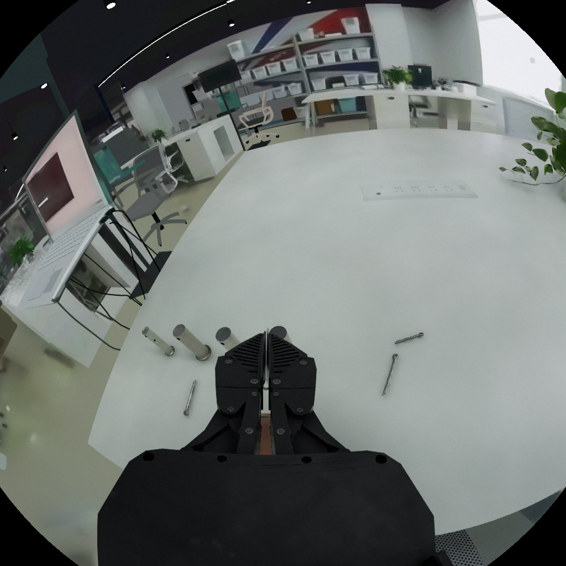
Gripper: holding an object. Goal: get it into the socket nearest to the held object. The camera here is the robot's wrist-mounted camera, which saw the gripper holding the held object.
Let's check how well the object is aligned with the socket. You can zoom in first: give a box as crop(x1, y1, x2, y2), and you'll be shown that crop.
crop(210, 330, 310, 430)
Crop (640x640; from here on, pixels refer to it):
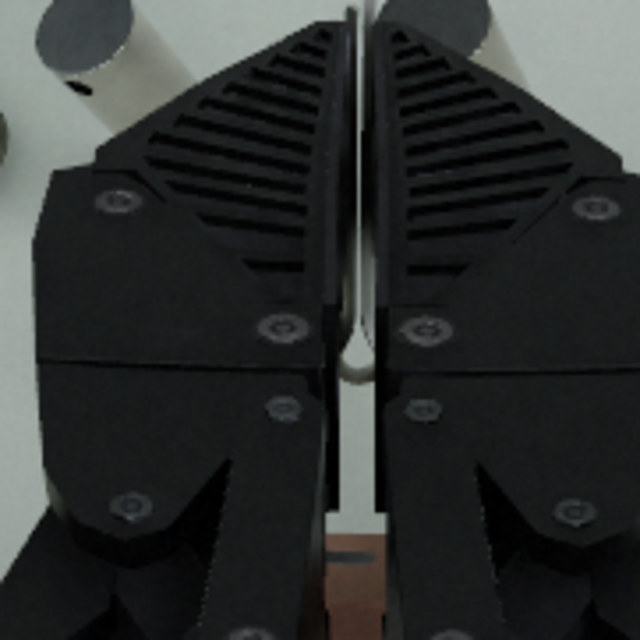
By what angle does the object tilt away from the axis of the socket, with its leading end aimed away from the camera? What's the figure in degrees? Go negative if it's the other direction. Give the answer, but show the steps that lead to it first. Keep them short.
If it were straight, the object would be seen about 78° from end-on
It's seen about 75° from end-on
Its tail end leans 78 - 75 = 3° towards the camera, so its leading end points away from the camera
=> 3
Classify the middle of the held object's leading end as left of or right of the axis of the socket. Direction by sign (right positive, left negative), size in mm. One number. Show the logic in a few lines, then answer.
Leading end at (358, 384), socket at (336, 557)
Gap along the axis ≈ 24.8 mm
Pushed straight in, it lands at (358, 559)
Its miss has a component of 21.5 px right
Scale that way ≈ 7.54 px/mm
Offset = 21.5 / 7.54 = 2.9 mm
=> 2.9
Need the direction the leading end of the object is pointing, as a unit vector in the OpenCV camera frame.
[-0.01, 0.98, -0.18]
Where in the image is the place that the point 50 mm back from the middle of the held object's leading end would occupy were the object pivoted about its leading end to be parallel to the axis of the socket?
(362, 11)
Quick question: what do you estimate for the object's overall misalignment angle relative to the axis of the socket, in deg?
4°
